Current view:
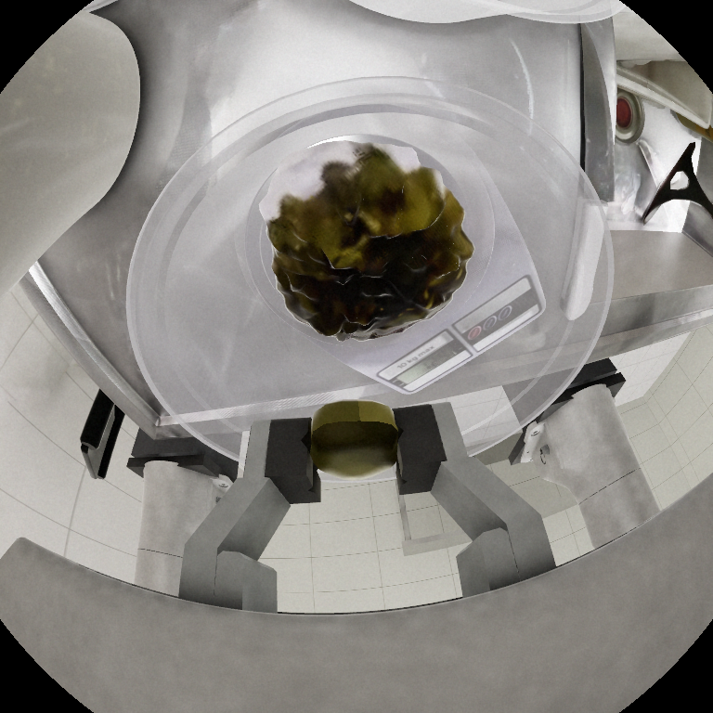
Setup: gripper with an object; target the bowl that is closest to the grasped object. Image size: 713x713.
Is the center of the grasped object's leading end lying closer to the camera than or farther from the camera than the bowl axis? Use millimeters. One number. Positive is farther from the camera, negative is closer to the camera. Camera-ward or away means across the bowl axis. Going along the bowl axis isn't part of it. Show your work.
Leading end at (352, 427), bowl at (393, 385)
Gap along the axis ≈ 14.1 mm
Pushed straight in, it lands at (347, 386)
Its miss has a component of 6.5 px closer to the camera
Scale that way ≈ 2.12 px/mm
Offset = 6.5 / 2.12 = 3.1 mm
So: -3.1

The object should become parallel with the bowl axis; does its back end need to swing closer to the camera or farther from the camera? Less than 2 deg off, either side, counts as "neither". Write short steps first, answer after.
Leading end at (352, 427)
10 mm back along its center line: (354, 461)
If it were straight, that would be at (355, 461)
The difference has a component of 0.3 px closer to the camera
At about 1.73 px/mm, that's 0.3 / 1.73 = 0.2 mm
Its back end leans asin(0.2 / 10) = 1° that way, so its leading end points farther from the camera
So: neither

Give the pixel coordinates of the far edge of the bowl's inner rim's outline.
(399, 476)

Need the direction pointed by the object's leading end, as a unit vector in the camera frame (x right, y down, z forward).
[-0.07, -0.70, 0.71]

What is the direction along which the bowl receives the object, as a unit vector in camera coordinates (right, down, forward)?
[-0.10, -0.71, 0.70]

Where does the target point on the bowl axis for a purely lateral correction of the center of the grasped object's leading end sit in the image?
(402, 425)
